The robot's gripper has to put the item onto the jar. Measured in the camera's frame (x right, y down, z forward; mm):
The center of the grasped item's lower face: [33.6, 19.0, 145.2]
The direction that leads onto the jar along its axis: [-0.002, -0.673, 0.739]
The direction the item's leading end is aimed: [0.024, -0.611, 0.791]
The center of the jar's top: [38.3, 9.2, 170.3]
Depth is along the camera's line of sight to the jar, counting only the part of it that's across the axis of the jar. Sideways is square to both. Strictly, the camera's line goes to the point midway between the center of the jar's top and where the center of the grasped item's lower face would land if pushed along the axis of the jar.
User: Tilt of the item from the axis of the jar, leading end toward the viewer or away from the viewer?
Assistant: away
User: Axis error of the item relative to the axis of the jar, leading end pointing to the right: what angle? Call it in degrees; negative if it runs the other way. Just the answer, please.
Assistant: 0
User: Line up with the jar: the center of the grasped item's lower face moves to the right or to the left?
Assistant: right
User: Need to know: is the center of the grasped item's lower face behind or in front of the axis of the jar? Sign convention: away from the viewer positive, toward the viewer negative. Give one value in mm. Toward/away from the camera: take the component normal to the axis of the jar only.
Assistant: -10.6
